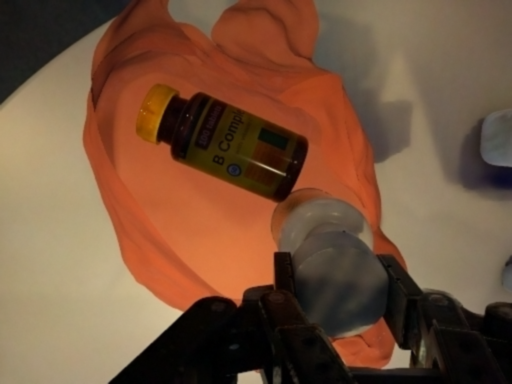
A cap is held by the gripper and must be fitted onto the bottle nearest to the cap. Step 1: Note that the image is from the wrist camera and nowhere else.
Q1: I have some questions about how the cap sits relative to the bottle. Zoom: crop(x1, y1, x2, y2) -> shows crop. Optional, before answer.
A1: crop(220, 150, 420, 350)
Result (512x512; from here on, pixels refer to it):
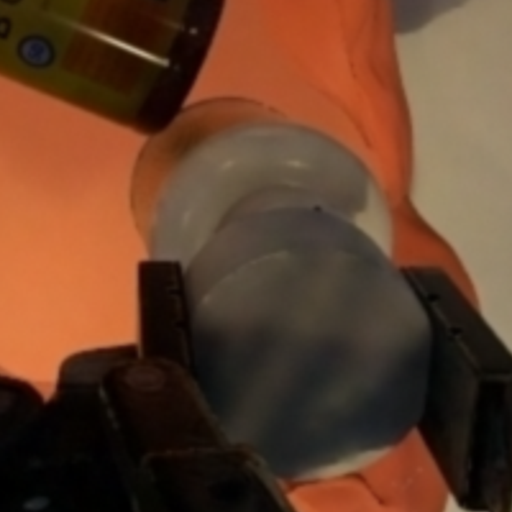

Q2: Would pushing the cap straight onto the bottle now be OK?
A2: No. Tilt the cap's tail end 4° right and 9° toward the top of the picture, pivoting on its leading end. Shift the cap 10.2 mm right and 2.8 mm toward the bottom of the picture. Then guide it straight on.
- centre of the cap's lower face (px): (287, 312)
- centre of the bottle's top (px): (297, 273)
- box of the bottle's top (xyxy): [222, 199, 372, 347]
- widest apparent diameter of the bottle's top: 152 px
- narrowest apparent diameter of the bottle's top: 145 px
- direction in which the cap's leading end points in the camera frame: [0.03, -0.26, 0.97]
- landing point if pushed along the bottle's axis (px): (249, 261)
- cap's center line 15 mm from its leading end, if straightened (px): (310, 342)
